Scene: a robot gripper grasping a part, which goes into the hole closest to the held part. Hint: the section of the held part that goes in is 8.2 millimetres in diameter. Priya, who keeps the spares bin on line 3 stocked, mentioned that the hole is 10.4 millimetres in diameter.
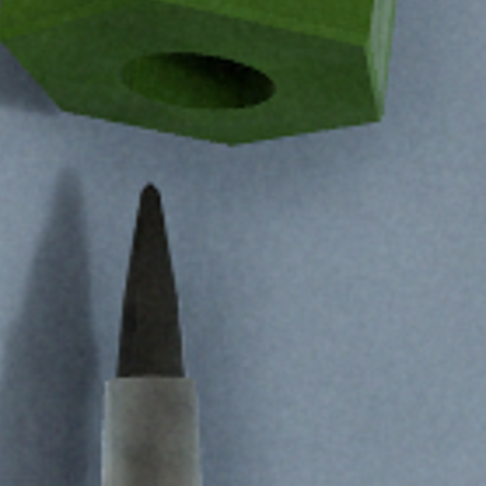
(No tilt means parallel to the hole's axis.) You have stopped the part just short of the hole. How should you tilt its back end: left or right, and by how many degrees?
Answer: Left, 7.4°
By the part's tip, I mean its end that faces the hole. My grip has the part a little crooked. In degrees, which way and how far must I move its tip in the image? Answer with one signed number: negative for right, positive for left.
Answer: -7.4°
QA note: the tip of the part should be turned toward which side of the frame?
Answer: Right
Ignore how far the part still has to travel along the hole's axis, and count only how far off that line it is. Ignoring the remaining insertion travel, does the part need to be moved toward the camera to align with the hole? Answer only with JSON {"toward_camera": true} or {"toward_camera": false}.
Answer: {"toward_camera": true}
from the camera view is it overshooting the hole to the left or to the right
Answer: to the left
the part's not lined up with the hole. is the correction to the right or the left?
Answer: to the right
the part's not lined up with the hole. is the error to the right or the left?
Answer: to the left
